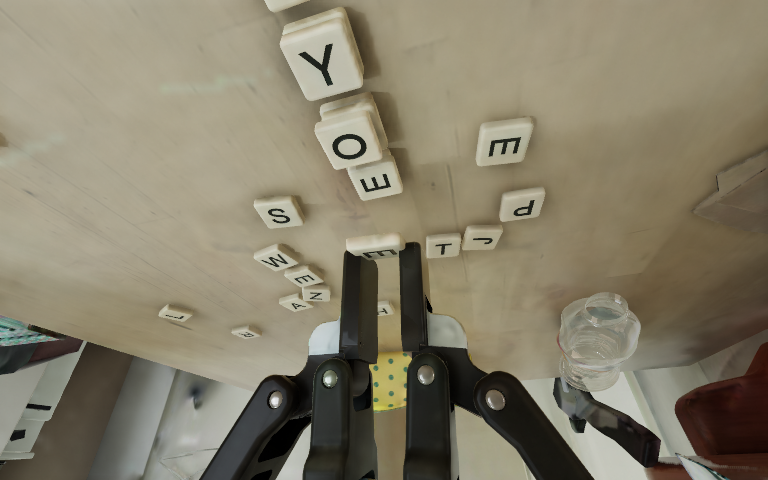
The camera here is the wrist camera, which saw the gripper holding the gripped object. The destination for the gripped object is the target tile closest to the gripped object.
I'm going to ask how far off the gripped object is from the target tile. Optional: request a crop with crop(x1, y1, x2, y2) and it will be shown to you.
crop(300, 130, 450, 280)
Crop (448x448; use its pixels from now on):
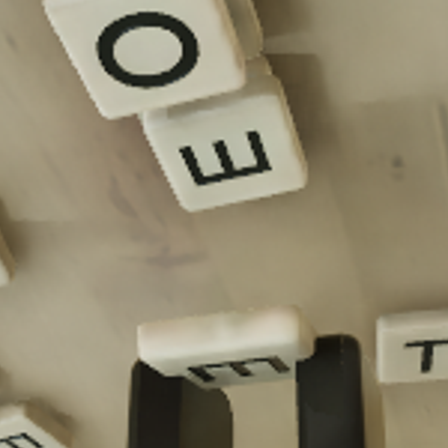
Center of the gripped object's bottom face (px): (236, 334)
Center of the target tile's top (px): (228, 159)
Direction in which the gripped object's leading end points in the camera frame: [-0.06, -0.96, 0.28]
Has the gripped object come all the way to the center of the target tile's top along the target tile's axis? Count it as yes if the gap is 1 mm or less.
No
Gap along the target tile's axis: 29.4 mm
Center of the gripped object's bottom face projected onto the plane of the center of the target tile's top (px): (230, 157)
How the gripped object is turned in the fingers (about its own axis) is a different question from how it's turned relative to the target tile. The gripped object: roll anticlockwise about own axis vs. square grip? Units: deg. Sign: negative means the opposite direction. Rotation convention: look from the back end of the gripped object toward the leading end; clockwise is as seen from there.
-1
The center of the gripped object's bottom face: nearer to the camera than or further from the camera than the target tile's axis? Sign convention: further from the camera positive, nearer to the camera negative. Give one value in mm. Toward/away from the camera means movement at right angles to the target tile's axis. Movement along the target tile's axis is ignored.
-0.3
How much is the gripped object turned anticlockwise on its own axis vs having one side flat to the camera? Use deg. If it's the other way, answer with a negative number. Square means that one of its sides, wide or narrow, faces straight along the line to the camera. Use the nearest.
+14
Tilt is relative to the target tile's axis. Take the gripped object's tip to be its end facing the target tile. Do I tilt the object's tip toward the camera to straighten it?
No.
